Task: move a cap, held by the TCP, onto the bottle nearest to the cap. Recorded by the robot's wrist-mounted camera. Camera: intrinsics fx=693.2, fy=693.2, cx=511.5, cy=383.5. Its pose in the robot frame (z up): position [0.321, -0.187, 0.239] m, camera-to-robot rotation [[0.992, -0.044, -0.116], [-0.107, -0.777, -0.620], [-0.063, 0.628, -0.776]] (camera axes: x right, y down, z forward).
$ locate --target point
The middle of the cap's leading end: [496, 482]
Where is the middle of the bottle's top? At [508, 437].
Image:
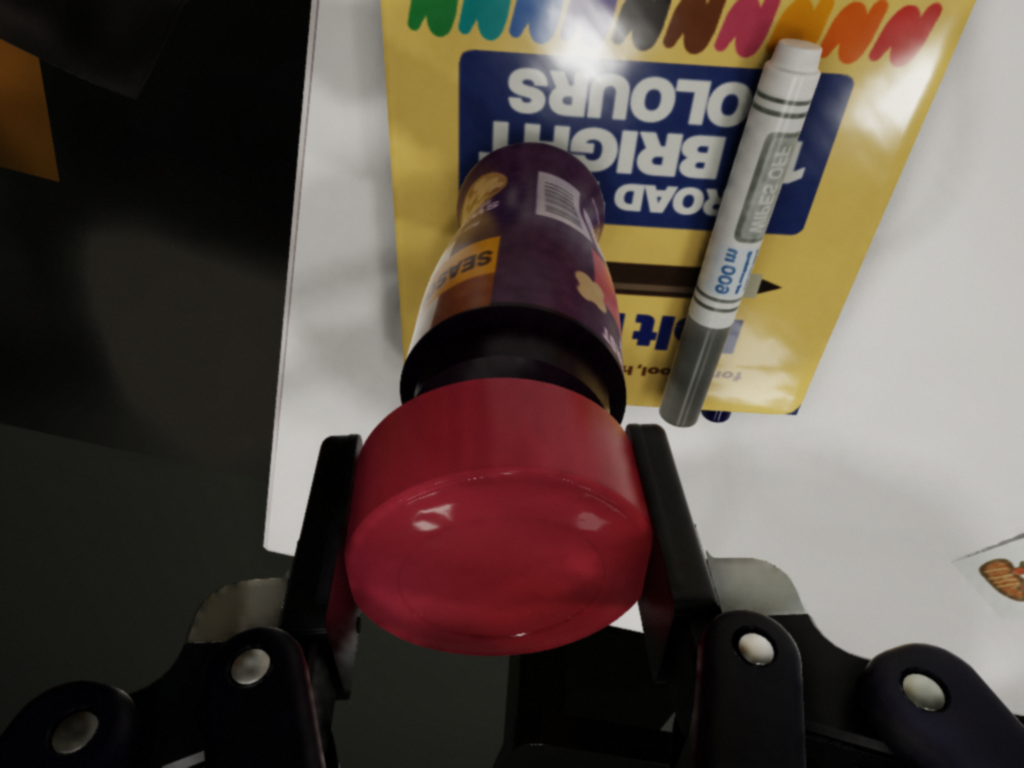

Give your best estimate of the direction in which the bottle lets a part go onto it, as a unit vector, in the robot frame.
[0.00, 0.00, -1.00]
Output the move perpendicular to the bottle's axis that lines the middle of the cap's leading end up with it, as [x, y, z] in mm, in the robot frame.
[0.0, -7.2, 0.0]
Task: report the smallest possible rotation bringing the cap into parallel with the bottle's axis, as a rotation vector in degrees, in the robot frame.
[-2, -7, 0]
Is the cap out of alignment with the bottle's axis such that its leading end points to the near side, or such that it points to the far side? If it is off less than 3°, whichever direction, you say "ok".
ok
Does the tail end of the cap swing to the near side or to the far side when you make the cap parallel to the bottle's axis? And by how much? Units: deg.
1° to the near side
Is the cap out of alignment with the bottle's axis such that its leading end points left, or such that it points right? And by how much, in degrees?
7° left
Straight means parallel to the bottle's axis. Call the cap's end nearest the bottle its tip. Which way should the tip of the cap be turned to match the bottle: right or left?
Right
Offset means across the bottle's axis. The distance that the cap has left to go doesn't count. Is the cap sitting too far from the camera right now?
No
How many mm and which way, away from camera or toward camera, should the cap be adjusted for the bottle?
7.1 mm away from the camera.
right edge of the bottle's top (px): [610, 448]
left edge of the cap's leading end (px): [355, 481]
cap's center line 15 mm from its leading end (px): [500, 552]
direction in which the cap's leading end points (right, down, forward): [-0.06, -0.65, 0.76]
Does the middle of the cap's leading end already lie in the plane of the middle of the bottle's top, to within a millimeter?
no
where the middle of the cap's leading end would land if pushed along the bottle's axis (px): [504, 411]
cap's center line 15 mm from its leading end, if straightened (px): [489, 551]
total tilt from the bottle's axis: 7°
